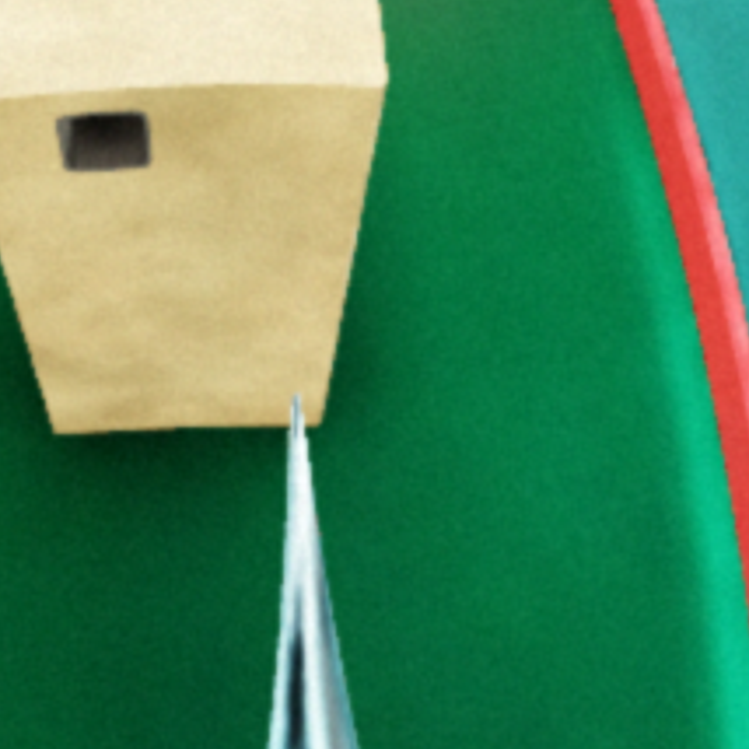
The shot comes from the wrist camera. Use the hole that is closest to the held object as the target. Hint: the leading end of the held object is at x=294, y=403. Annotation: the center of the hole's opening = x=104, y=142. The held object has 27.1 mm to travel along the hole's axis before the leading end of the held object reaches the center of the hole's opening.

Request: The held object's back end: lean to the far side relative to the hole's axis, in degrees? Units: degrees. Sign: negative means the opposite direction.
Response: +2

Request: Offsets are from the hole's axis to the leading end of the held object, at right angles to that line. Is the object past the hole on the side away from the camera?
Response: No

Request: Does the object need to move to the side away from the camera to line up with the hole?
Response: Yes

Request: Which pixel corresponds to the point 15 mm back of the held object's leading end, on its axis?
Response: x=305, y=613

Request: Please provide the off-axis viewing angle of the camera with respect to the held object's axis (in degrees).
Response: 65

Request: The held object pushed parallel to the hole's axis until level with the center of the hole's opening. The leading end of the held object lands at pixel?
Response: x=279, y=107
